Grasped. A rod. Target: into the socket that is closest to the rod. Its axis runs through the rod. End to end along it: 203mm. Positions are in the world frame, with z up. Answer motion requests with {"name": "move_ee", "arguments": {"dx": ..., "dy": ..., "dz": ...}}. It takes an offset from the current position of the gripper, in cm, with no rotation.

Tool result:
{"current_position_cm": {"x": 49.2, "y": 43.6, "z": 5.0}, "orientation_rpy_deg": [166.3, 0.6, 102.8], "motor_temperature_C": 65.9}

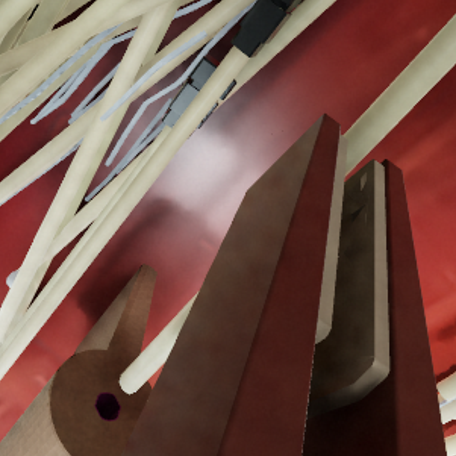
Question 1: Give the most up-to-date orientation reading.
[166.3, 0.6, 102.8]
